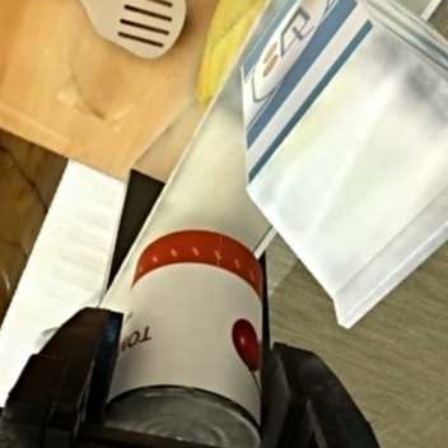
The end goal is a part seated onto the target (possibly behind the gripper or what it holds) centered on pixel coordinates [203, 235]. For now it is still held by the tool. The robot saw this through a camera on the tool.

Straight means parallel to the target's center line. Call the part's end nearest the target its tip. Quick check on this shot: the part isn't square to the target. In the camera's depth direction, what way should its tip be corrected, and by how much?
Away from the camera, 6.9°
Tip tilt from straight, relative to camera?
6.9° toward the camera.
